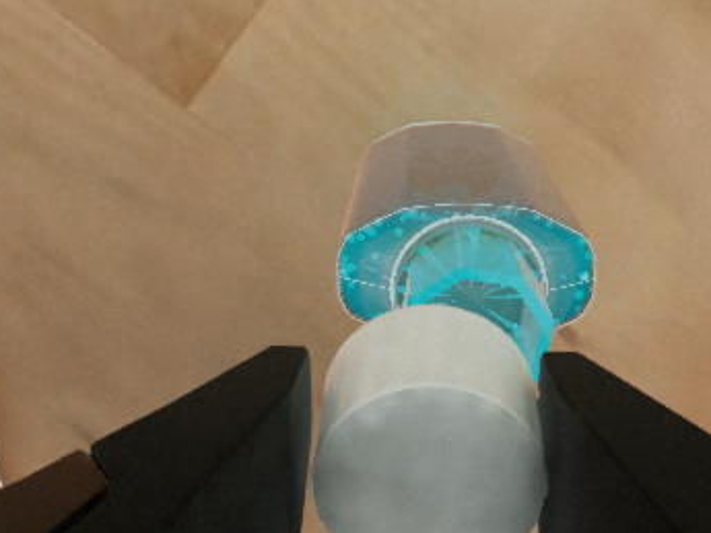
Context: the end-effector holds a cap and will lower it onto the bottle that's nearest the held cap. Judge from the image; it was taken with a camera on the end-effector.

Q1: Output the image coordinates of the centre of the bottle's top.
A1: (476, 339)
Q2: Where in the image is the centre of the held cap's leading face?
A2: (429, 401)
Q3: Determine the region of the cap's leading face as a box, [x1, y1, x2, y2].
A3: [324, 302, 534, 489]
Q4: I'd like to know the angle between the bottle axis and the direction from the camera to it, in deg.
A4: 24
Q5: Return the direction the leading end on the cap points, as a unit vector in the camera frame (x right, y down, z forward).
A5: [0.04, -0.38, 0.92]
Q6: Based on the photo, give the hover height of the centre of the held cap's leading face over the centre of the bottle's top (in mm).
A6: 6.4
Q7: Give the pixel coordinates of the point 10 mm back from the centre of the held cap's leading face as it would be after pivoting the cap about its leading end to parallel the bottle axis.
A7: (430, 446)
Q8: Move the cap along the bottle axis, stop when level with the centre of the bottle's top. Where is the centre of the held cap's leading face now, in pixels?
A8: (429, 375)
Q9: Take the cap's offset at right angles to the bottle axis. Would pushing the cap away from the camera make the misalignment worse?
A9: Yes
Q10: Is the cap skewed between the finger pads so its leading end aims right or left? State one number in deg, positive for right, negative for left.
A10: -1
